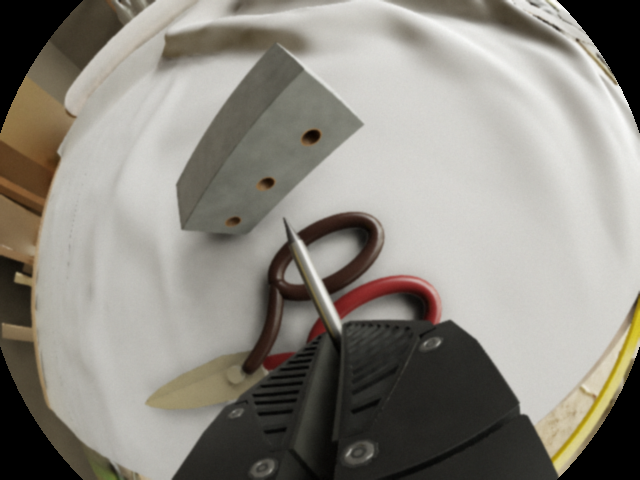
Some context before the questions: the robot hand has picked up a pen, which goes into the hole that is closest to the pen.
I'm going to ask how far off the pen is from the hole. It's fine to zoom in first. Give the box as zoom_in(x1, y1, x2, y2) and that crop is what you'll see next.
zoom_in(210, 150, 360, 300)
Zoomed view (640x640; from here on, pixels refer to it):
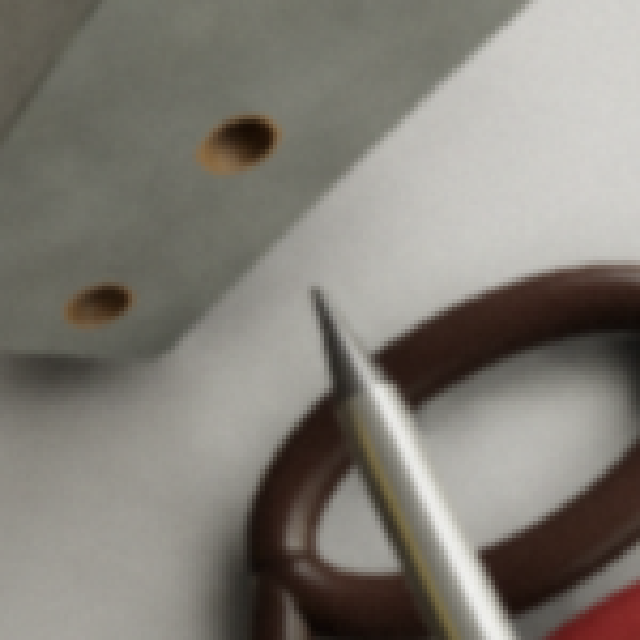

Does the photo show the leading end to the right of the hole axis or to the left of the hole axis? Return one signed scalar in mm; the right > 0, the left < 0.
1.9

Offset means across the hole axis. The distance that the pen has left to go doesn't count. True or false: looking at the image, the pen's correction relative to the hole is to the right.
False

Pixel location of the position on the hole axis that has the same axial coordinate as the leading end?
(298, 292)

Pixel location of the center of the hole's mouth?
(239, 145)

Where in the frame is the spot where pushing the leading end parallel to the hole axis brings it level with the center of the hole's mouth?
(254, 139)

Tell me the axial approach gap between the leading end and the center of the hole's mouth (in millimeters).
21.4 mm

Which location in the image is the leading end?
(315, 285)

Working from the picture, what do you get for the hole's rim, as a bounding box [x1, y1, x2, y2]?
[202, 118, 274, 170]

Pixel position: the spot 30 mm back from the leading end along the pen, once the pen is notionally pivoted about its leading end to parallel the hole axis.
(425, 539)

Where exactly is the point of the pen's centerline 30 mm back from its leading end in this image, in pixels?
(430, 541)

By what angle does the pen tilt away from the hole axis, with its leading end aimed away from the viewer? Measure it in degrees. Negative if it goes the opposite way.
-4

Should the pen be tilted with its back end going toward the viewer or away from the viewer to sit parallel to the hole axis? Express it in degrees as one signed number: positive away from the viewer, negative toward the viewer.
-4
